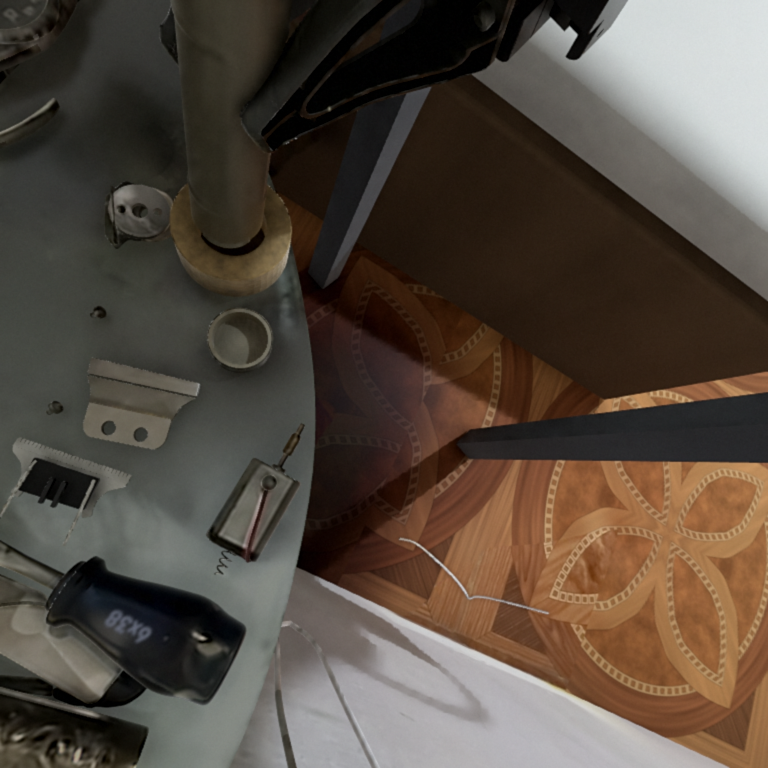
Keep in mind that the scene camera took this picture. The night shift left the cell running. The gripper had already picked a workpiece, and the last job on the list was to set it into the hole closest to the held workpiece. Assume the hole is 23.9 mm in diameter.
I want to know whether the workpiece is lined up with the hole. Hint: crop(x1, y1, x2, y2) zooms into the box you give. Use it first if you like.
crop(20, 0, 380, 360)
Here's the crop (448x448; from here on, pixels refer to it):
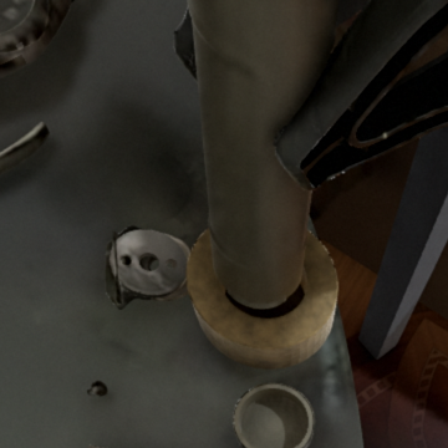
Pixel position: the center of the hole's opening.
[264, 278]
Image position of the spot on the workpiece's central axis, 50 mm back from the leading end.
[261, 136]
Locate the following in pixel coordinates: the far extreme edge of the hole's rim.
[260, 239]
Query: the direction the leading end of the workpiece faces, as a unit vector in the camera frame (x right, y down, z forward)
[-0.31, 0.28, 0.91]
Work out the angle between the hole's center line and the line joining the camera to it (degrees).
26 degrees
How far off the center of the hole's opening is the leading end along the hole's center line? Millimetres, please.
2 mm
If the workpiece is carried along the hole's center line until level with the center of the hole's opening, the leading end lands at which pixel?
[258, 283]
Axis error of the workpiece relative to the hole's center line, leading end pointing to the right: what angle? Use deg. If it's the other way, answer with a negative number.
-4
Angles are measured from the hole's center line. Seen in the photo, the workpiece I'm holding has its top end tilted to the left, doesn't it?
No
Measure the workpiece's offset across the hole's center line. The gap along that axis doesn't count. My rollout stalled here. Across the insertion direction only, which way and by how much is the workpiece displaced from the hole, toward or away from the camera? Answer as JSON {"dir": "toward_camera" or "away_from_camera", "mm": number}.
{"dir": "toward_camera", "mm": 1}
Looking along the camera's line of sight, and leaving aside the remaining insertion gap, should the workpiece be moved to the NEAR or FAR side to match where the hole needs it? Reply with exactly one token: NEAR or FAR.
FAR
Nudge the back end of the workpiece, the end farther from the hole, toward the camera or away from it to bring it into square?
Toward the camera
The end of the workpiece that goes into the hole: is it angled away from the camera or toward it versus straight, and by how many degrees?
Toward the camera, 8°
